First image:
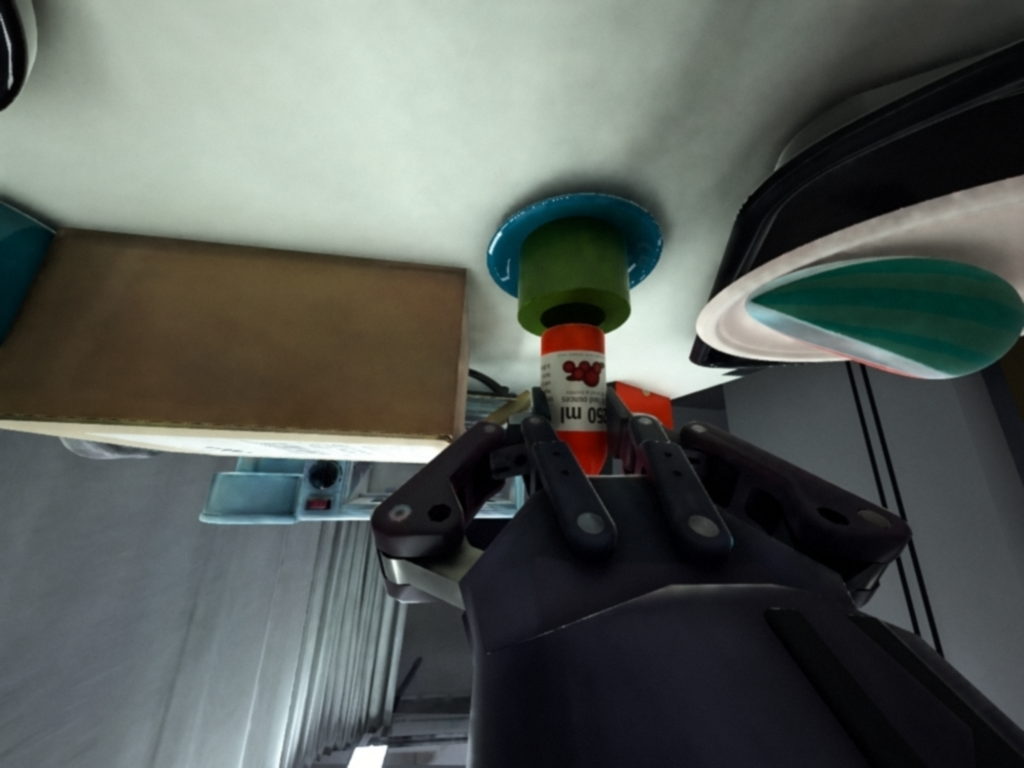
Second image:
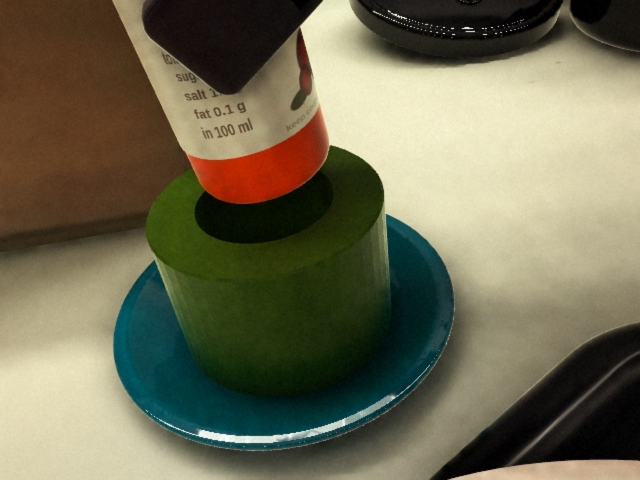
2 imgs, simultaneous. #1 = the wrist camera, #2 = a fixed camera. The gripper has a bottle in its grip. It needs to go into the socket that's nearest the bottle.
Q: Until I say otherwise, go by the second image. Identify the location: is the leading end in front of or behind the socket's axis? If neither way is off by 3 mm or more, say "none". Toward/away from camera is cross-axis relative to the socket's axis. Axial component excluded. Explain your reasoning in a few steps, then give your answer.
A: The second image: leading end at (266, 167), socket at (264, 199)
The first image: leading end at (572, 331), socket at (572, 319)
Let g be the gap along the axis, d the offset away from the second image's camera, and s the offset to the right in the second image
s ≈ 2.4 mm
In the second image it looks 7.7 mm out along the axis: 0.84 g + 0.55 d - 0.01 s = 7.7
In the first image it looks -0.1 mm across the axis (right is positive): -0.97 d + 0.26 s = -0.1
Solving: g = 8.7 mm, d = 0.7 mm
=> none
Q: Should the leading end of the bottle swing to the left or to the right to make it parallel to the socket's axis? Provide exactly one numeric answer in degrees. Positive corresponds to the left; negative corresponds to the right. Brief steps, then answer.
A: Leading end at (266, 167)
10 mm back along its center line: (254, 132)
If it were straight, that would be at (259, 131)
The difference has a component of 5.3 px to the left
At about 4.22 px/mm, that's 5.3 / 4.22 = 1.3 mm
Its rear end leans asin(1.3 / 10) = 7° that way, so its leading end points to the right
=> 7
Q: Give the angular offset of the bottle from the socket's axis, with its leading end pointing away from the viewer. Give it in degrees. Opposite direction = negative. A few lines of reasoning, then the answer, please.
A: If it were straight, the bottle would be seen about 60° from end-on
It's seen about 59° from end-on
Its rear end leans 60 - 59 = 1° toward the viewer, so its leading end points away from the viewer
=> 1
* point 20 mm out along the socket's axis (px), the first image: (572, 352)
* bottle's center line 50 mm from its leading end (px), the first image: (573, 424)
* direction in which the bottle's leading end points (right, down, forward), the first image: [0.02, -0.99, 0.13]
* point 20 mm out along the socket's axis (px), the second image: (248, 129)
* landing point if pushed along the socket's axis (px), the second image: (272, 195)
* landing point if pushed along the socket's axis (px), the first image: (572, 317)
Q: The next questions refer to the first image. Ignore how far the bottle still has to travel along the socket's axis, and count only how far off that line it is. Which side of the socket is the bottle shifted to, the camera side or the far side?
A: The camera side, 2.5 mm.
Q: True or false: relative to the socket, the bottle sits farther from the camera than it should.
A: False
